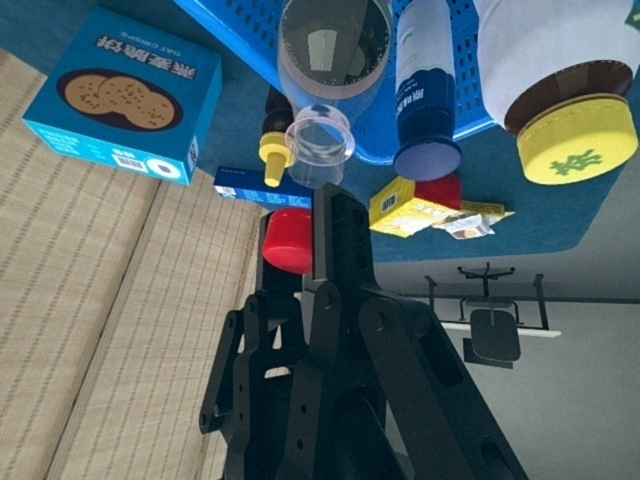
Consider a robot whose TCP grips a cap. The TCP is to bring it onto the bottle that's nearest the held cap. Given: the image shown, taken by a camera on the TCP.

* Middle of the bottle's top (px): (315, 174)
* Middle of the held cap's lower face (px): (304, 227)
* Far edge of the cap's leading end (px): (301, 242)
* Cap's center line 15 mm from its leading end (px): (297, 258)
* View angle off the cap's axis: 60.2 degrees
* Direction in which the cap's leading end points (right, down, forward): [0.16, -0.87, 0.47]
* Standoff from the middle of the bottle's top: 23.8 mm
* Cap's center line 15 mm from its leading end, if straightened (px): (299, 259)
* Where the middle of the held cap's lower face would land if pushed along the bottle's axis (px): (311, 181)
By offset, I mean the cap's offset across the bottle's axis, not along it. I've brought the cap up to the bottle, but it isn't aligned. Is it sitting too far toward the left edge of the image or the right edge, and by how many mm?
The left edge, 1.4 mm
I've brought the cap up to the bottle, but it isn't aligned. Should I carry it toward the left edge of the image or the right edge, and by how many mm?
The right edge, 1.4 mm
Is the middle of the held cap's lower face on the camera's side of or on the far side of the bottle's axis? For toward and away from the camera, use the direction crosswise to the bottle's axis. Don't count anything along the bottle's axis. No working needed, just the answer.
Far side
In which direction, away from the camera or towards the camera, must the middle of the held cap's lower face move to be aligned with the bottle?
Towards
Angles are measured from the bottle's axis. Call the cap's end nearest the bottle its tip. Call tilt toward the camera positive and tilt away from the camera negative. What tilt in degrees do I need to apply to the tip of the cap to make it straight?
+8.0°
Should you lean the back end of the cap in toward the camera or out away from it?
away
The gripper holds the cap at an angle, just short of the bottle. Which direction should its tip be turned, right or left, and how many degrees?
Left, 3.2 degrees
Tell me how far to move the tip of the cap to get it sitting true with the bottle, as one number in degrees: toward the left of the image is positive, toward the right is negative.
3.2°
